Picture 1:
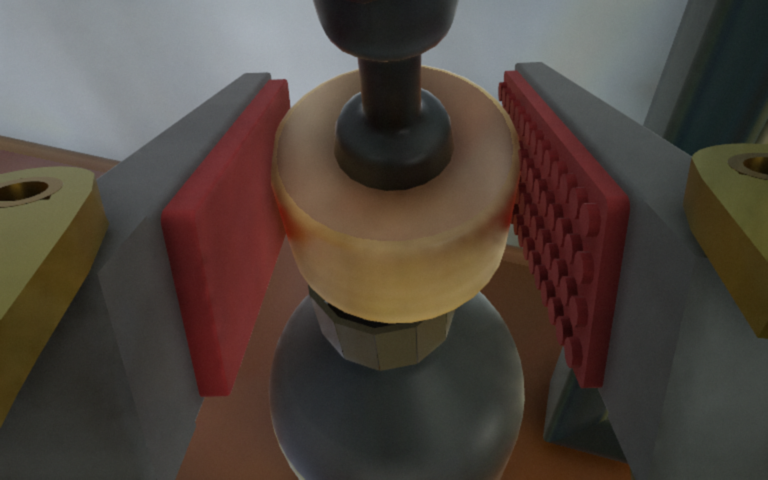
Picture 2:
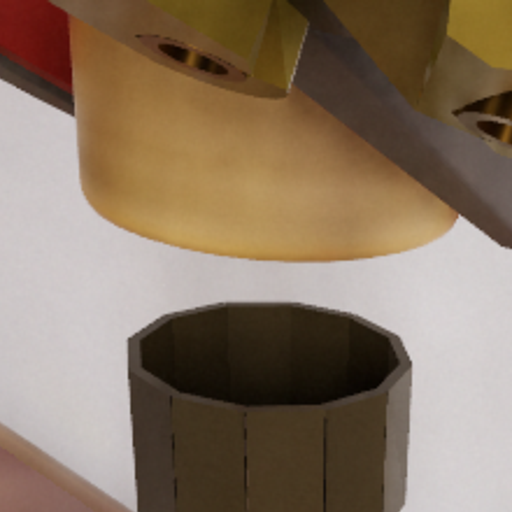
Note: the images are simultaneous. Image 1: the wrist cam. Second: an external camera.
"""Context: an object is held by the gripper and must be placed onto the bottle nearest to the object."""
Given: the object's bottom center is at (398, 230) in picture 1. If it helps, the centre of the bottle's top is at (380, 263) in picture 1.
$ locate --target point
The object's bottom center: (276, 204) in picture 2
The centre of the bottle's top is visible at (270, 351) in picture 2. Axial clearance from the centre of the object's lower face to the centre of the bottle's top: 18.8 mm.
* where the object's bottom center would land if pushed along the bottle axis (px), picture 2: (277, 375)
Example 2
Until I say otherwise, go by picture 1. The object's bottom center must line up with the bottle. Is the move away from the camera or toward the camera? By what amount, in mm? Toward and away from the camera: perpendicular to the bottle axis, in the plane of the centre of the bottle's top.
away, 5.2 mm
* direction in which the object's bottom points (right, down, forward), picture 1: [0.05, 0.56, 0.83]
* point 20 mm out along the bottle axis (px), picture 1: (373, 205)
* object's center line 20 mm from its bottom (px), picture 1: (394, 153)
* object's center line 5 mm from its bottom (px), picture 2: (276, 154)
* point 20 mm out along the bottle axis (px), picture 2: (268, 174)
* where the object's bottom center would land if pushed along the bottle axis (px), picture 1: (401, 283)
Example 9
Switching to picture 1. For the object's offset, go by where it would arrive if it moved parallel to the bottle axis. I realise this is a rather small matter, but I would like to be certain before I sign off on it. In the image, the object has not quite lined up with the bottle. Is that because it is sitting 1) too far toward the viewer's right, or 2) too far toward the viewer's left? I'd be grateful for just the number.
1
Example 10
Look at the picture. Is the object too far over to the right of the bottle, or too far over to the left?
right
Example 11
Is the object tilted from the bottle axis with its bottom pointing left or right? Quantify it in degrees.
left, 0.7°
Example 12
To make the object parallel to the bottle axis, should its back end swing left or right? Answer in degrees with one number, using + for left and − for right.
0.7
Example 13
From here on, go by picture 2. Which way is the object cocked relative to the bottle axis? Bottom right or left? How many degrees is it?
left, 0.9°
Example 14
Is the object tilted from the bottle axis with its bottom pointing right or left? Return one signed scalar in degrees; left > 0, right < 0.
0.9
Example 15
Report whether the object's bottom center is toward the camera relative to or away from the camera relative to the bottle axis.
toward
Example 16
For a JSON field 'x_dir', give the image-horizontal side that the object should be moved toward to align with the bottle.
left
